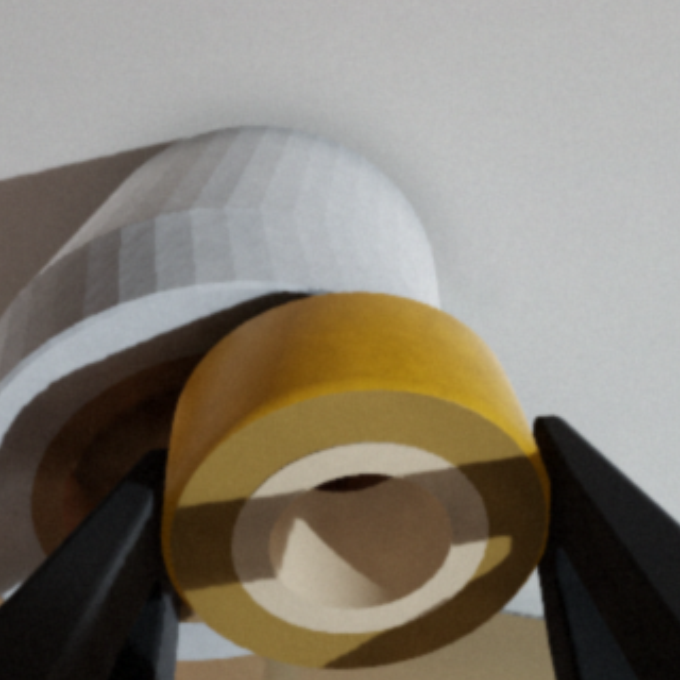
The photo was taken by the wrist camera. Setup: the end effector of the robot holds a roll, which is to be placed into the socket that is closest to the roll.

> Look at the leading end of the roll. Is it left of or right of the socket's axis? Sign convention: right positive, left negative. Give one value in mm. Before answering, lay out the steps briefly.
Leading end at (345,432), socket at (230,499)
Gap along the axis ≈ 5.1 mm
Pushed straight in, it lands at (338,405)
Its miss has a component of 122.5 px right
Scale that way ≈ 7.51 px/mm
Offset = 122.5 / 7.51 = 16.3 mm
=> +16.3
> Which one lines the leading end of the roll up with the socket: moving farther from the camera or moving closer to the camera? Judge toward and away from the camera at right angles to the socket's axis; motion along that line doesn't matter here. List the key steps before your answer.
Leading end at (345,432), socket at (230,499)
Gap along the axis ≈ 5.1 mm
Pushed straight in, it lands at (338,405)
Its miss has a component of 70.8 px closer to the camera
Scale that way ≈ 5.37 px/mm
Offset = 70.8 / 5.37 = 13.2 mm
=> farther
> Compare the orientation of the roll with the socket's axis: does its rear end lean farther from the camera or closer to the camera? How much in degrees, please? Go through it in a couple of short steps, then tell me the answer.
If it were straight, the roll would be seen about 45° from end-on
It's seen about 40° from end-on
Its rear end leans 45 - 40 = 5° closer to the camera, so its leading end points farther from the camera
=> 5 degrees closer
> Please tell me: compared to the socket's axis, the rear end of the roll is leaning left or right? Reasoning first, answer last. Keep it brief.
Leading end at (345,432)
10 mm back along its center line: (353,488)
If it were straight, that would be at (361,492)
The difference has a component of 7.5 px left
At about 8.54 px/mm, that's 7.5 / 8.54 = 0.9 mm
Its rear end leans asin(0.9 / 10) = 5° that way, so its leading end points right
=> left
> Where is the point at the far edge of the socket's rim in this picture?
(254,600)
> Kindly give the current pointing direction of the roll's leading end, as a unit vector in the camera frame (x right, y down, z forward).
[-0.09, -0.45, 0.89]
